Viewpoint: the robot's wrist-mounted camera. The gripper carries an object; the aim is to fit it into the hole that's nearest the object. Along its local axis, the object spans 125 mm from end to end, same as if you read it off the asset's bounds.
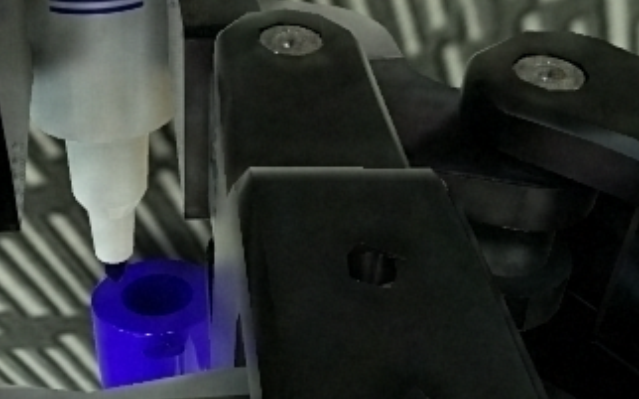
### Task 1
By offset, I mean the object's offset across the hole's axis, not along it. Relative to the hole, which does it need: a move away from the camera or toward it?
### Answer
away
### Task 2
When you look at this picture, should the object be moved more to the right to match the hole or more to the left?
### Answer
right
